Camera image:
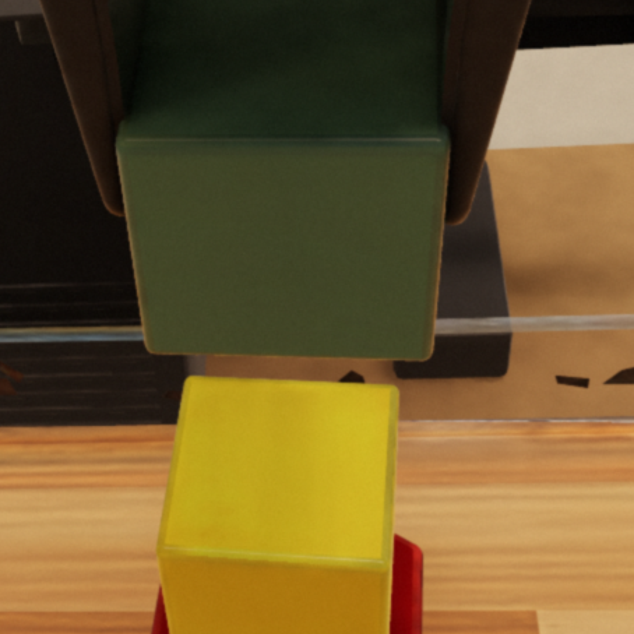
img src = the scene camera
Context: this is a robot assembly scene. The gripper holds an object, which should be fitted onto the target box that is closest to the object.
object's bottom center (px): [293, 258]
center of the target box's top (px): [279, 463]
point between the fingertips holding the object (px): [298, 216]
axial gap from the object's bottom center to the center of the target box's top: 38.3 mm
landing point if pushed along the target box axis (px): [301, 475]
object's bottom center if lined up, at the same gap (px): [266, 246]
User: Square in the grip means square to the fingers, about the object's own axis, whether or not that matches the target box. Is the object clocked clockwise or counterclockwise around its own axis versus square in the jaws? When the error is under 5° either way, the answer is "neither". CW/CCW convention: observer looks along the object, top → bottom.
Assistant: neither
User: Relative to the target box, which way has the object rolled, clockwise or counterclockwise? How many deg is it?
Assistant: 2.3° counterclockwise
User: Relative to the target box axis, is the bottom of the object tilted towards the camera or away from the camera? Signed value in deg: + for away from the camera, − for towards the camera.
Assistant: 2.9
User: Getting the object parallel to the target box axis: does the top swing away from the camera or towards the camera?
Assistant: away
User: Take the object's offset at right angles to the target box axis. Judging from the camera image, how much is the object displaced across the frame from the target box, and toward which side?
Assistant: 2.8 mm toward the right
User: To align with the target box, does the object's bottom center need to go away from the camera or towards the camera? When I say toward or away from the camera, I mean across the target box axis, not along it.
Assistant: away
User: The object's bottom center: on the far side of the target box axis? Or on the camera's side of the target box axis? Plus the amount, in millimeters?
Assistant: 2.1 mm to the camera's side
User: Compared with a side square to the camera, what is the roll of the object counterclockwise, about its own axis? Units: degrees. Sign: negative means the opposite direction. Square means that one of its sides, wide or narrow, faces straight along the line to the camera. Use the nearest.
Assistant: -4.0
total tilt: 2.9°
